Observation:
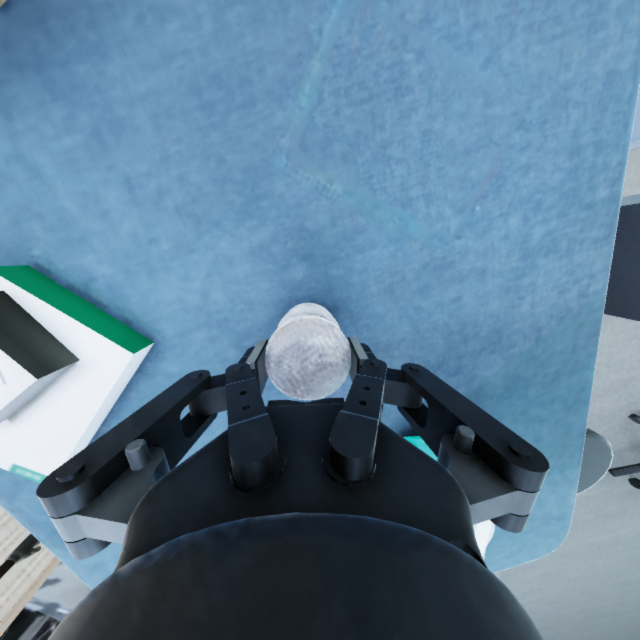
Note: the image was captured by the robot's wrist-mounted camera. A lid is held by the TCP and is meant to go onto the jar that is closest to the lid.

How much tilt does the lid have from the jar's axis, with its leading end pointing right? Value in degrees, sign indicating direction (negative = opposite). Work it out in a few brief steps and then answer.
Leading end at (308, 354)
10 mm back along its center line: (308, 359)
If it were straight, that would be at (308, 361)
The difference has a component of 0.1 px left
At about 1.54 px/mm, that's 0.1 / 1.54 = 0.1 mm
Its rear end leans asin(0.1 / 10) = 1° that way, so its leading end points right
Answer: 1

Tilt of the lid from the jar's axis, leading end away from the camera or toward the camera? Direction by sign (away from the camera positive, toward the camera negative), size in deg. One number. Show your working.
If it were straight, the lid would be seen about 27° from end-on
It's seen about 19° from end-on
Its rear end leans 27 - 19 = 8° toward the camera, so its leading end points away from the camera
Answer: 8
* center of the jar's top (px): (308, 342)
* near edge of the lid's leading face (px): (309, 314)
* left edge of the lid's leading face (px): (267, 354)
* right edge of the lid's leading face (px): (348, 355)
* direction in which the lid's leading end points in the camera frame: [-0.04, -0.17, 0.98]
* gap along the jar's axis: 21.4 mm
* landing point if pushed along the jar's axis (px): (308, 342)
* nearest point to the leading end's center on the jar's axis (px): (308, 354)
